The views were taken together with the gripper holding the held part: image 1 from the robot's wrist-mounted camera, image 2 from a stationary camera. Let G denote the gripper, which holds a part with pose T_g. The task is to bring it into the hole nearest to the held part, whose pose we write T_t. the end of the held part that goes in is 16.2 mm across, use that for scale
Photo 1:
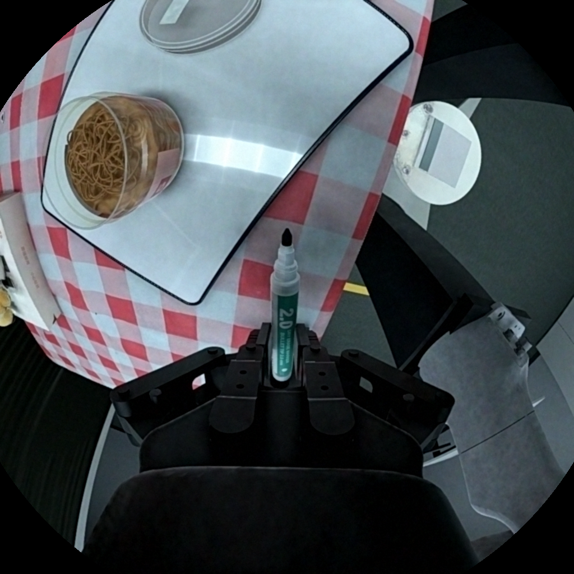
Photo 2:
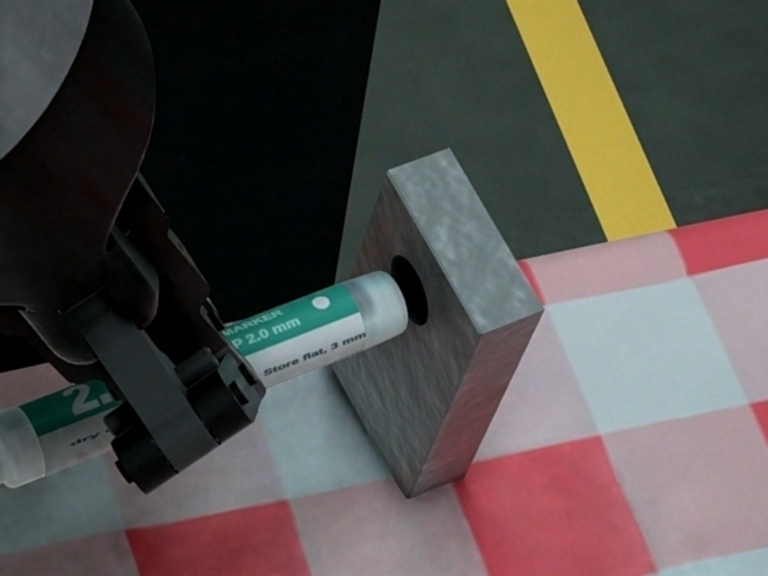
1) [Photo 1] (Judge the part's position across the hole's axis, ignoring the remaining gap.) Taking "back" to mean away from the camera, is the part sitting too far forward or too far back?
too far back
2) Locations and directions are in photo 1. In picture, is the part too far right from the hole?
Yes
